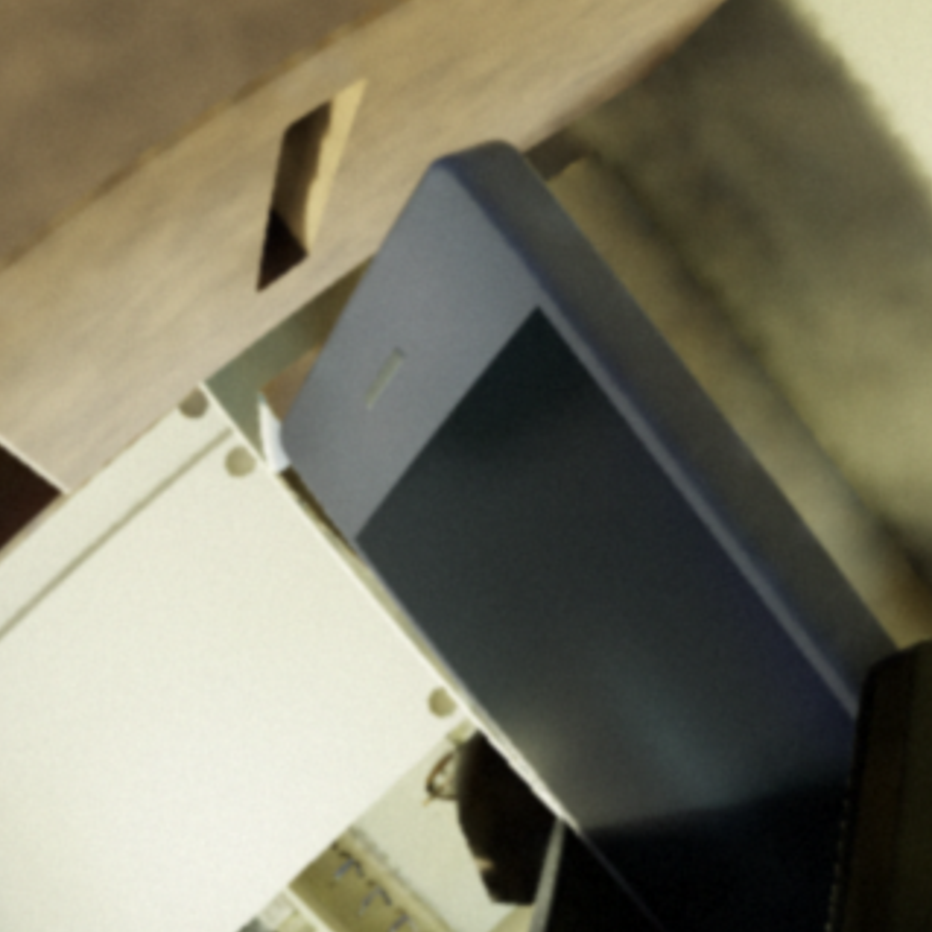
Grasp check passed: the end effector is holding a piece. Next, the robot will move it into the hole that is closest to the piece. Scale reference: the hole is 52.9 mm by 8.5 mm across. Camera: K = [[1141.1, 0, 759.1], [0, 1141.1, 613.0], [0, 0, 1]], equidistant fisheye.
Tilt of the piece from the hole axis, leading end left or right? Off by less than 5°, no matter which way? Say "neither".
neither
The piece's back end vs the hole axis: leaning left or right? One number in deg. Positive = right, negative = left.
-0.7
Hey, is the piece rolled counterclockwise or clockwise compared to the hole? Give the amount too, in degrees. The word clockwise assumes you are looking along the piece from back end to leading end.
clockwise, 22.1°
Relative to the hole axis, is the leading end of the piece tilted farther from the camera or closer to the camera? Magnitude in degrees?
farther, 10.1°
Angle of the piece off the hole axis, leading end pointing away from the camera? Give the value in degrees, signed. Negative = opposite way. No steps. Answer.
10.1
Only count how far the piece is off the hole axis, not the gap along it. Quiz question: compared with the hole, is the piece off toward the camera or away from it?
Toward it
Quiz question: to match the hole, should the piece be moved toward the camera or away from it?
Away from it
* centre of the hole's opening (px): [299, 206]
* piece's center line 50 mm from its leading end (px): [666, 693]
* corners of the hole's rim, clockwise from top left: [284, 128], [368, 75], [309, 256], [255, 296]
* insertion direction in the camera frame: [-0.58, -0.76, -0.30]
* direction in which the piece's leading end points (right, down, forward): [-0.60, -0.79, -0.13]
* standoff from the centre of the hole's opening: 12.3 mm
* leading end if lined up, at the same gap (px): [368, 297]
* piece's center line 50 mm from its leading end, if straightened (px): [660, 674]
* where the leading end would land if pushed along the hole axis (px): [293, 204]
